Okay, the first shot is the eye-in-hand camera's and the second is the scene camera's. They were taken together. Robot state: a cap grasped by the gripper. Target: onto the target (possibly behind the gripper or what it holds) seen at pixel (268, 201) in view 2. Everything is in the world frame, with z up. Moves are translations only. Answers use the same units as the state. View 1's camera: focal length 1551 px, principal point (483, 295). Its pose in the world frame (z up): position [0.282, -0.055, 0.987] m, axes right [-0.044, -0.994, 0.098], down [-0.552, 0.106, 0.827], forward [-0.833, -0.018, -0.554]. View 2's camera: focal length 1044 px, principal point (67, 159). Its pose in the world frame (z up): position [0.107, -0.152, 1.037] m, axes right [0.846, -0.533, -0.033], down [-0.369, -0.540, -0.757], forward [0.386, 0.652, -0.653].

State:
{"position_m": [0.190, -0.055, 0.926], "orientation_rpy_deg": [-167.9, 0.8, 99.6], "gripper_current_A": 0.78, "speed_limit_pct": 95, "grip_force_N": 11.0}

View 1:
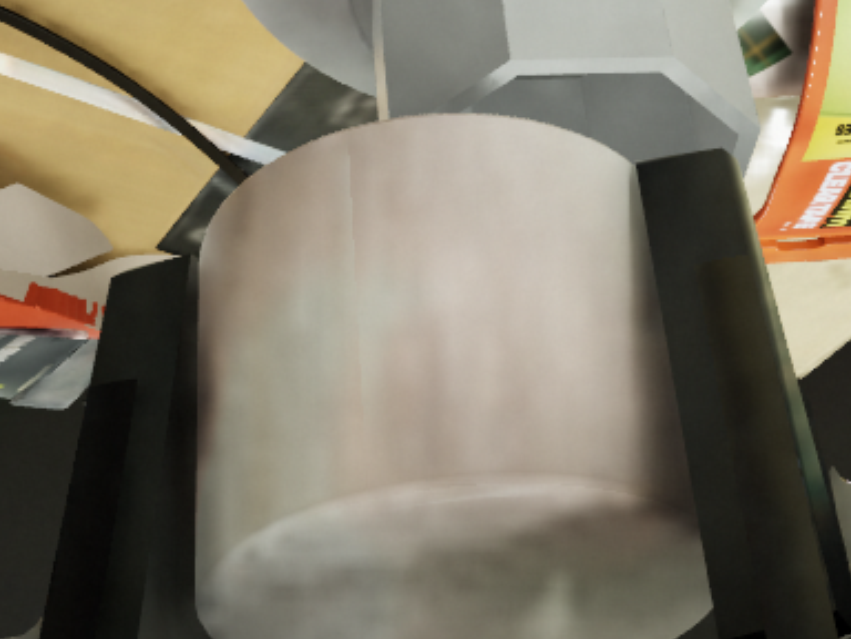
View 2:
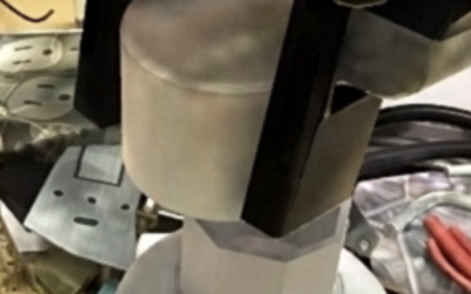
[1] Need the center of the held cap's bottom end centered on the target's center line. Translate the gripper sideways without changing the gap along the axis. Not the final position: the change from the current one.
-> [0.002, -0.010, 0.000]
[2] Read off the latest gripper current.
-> 0.78 A
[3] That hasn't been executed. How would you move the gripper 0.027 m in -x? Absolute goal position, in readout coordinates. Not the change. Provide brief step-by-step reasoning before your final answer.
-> Now at [0.190, -0.055, 0.926]
Move by [-0.027, 0.000, 0.000]
x: 0.190 - 0.027 = 0.163
y: -0.055 + 0.000 = -0.055
z: 0.926 + 0.000 = 0.926
Answer: [0.163, -0.055, 0.926]
